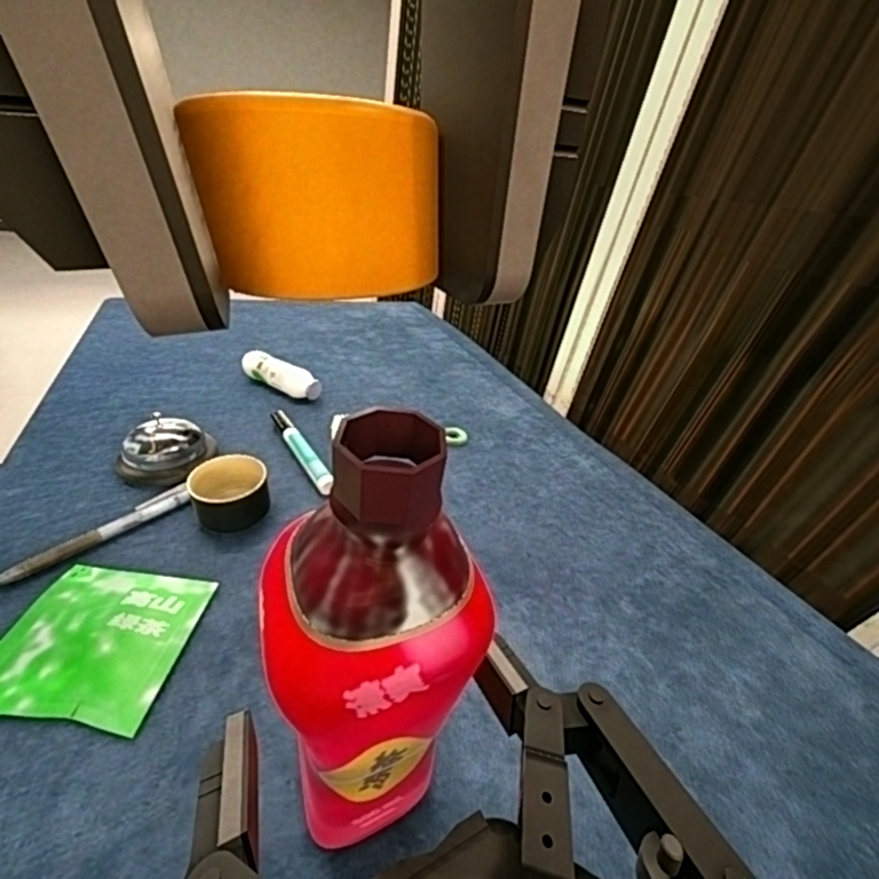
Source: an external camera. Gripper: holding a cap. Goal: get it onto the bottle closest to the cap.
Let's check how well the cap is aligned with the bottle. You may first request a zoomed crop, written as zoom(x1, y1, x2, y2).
zoom(150, 190, 690, 730)
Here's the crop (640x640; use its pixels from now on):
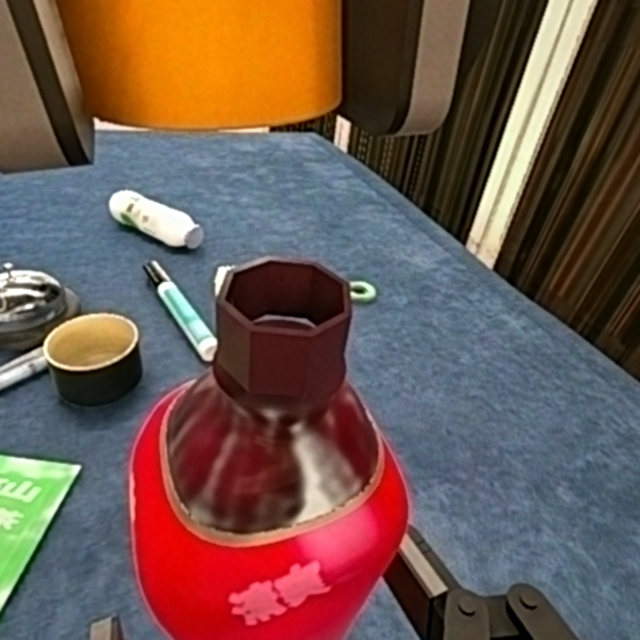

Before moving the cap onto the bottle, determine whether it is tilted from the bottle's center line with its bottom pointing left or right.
right

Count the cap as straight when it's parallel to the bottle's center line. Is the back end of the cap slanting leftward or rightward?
It slants leftward.

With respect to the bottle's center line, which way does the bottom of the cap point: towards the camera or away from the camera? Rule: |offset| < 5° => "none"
none

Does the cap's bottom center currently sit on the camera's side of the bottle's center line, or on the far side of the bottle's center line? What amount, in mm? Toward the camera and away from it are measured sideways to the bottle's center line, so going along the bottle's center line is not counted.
camera's side, 4.1 mm

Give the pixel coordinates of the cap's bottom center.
[219, 100]

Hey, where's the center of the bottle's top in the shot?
[287, 291]

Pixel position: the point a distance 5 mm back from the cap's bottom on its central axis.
[213, 55]

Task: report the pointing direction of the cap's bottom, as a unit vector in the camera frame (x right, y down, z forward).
[-0.02, 0.82, 0.57]

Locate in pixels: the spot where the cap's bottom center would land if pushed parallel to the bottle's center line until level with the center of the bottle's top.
[222, 303]
